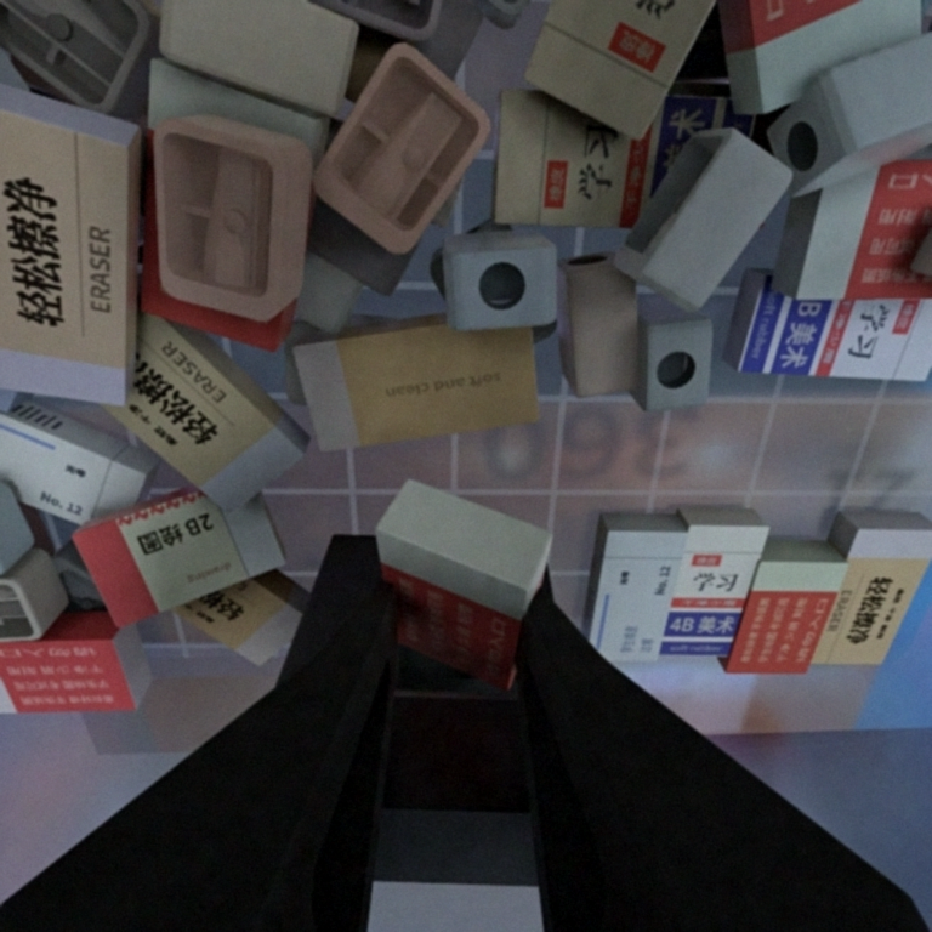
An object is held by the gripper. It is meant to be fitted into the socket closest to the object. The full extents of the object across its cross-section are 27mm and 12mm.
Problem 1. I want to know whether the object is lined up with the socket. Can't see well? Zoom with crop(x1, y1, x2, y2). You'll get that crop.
crop(220, 350, 650, 780)
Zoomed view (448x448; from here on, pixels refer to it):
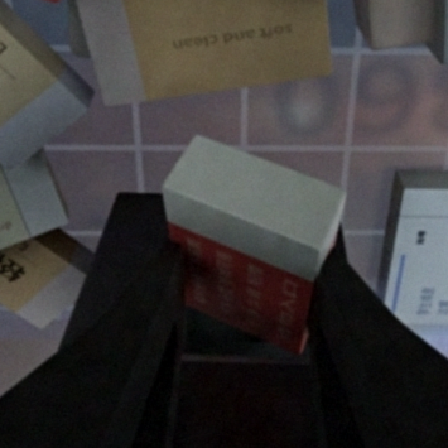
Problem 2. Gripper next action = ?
Swing the object's rear end 23° farther from the camera, pivoting on its leading end. Roll it 23° counterclockwise, as seen from its rear end. Then guide it straight in.
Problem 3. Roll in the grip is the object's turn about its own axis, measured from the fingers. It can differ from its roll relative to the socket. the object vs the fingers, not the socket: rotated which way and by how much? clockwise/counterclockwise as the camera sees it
clockwise, 25°
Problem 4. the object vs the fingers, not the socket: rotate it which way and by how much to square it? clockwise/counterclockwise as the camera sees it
counterclockwise, 25°
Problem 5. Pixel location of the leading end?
(250, 304)
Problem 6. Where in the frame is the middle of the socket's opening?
(250, 328)
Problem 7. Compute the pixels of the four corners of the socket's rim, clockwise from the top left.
(184, 301), (318, 305), (323, 358), (176, 353)
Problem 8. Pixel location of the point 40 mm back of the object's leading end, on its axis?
(253, 201)
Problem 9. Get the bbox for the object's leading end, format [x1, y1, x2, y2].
[180, 256, 320, 357]
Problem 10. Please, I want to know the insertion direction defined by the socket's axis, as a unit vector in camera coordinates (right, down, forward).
[-0.03, 0.89, 0.45]
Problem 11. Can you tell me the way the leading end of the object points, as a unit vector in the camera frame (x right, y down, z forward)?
[-0.02, 0.64, 0.77]
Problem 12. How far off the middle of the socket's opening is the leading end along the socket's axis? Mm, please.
7.0 mm
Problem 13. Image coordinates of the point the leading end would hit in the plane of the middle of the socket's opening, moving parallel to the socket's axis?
(249, 329)
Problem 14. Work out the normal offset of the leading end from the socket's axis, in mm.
0.3 mm
